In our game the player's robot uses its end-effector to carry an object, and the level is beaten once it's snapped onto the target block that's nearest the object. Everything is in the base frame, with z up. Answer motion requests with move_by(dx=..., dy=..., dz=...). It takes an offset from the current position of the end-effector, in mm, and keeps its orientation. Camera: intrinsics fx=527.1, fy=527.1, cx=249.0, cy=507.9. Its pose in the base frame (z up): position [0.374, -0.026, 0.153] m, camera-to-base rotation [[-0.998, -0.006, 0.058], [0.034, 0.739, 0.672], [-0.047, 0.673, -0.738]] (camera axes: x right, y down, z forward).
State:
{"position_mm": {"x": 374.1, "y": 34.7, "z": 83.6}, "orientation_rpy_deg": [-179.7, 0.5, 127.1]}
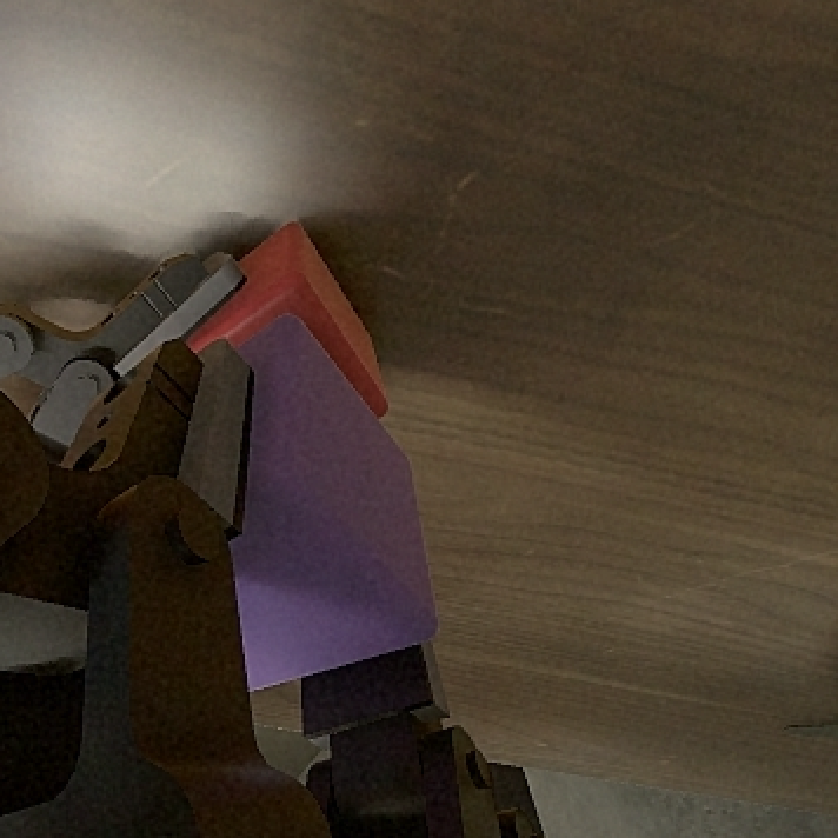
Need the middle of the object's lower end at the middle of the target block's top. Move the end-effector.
move_by(dx=-0.5, dy=2.6, dz=-21.5)
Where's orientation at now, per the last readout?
[-179.7, 0.5, 127.1]
